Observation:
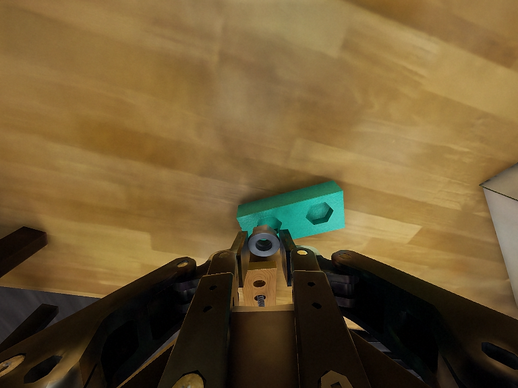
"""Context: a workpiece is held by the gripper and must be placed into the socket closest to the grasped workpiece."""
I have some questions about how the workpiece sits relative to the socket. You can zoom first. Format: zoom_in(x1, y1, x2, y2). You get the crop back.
zoom_in(200, 180, 300, 280)
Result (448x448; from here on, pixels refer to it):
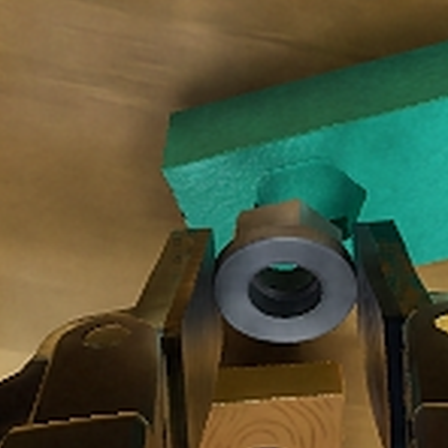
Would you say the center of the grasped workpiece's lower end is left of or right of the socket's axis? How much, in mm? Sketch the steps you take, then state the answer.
Leading end at (283, 242), socket at (307, 206)
Gap along the axis ≈ 17.6 mm
Pushed straight in, it lands at (280, 180)
Its miss has a component of 25.7 px left
Scale that way ≈ 5.0 px/mm
Offset = 25.7 / 5.0 = 5.1 mm
So: 5.1 mm left
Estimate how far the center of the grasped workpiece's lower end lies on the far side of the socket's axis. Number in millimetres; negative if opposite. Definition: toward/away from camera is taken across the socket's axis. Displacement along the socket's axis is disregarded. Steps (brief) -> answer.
Leading end at (283, 242), socket at (307, 206)
Gap along the axis ≈ 17.6 mm
Pushed straight in, it lands at (280, 180)
Its miss has a component of 27.9 px towards the camera
Scale that way ≈ 3.9 px/mm
Offset = 27.9 / 3.9 = 7.2 mm
So: -7.2
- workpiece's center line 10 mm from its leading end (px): (284, 283)
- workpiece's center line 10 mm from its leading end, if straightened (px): (285, 284)
